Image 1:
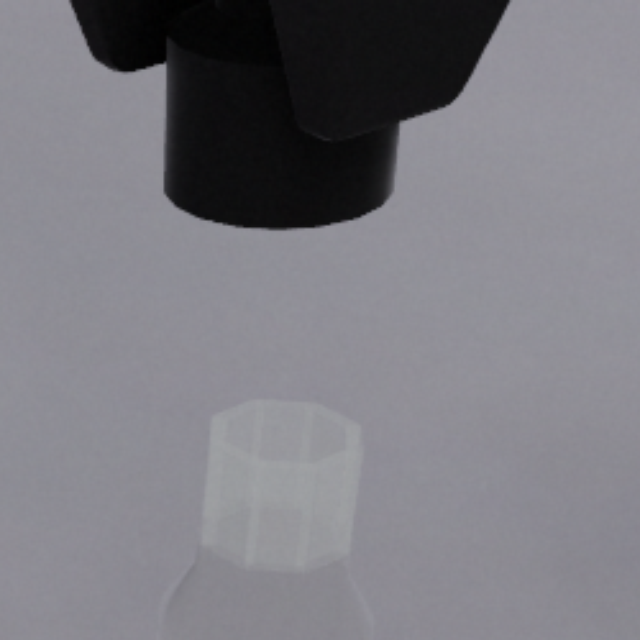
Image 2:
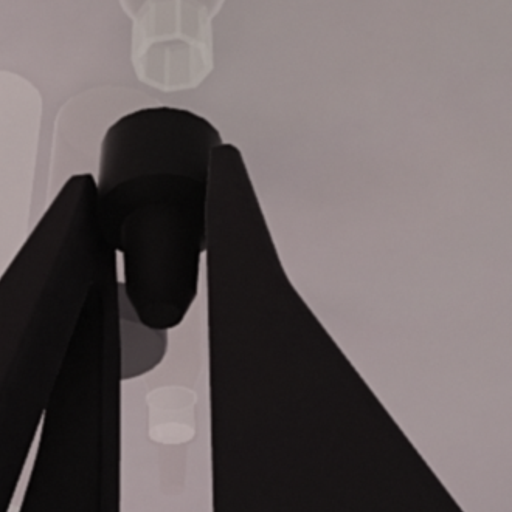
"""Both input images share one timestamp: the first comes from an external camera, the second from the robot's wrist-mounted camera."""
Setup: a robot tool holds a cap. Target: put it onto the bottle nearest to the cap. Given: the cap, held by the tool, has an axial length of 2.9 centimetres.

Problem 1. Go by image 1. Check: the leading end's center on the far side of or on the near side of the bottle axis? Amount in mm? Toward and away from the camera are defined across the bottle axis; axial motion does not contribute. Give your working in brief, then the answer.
Image 1: leading end at (277, 186), bottle at (286, 433)
Image 2: leading end at (162, 151), bottle at (172, 63)
Let g be the gap along the axis, d the offset away from image 1's camera, and s the offset to the right in image 1
s ≈ -2.9 mm
In image 1 it looks 20.0 mm out along the axis: 0.89 g + 0.45 d = 20.0
In image 2 it looks -1.6 mm across the axis (right is positive): 0.81 d - 0.59 s = -1.6
Solving: g = 24.5 mm, d = -4.1 mm
Answer: near side, 4.1 mm
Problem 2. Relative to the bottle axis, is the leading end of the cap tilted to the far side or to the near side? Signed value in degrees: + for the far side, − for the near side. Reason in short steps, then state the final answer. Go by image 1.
If it were straight, the cap would be seen about 70° from end-on
It's seen about 67° from end-on
Its back end leans 70 - 67 = 3° to the near side, so its leading end points to the far side
Answer: +3
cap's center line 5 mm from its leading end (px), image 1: (281, 127)
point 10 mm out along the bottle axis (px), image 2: (172, 105)
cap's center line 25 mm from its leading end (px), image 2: (158, 289)
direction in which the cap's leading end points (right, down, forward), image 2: [-0.01, -0.66, 0.76]
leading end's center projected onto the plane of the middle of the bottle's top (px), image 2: (162, 42)
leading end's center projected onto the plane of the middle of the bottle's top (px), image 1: (250, 451)
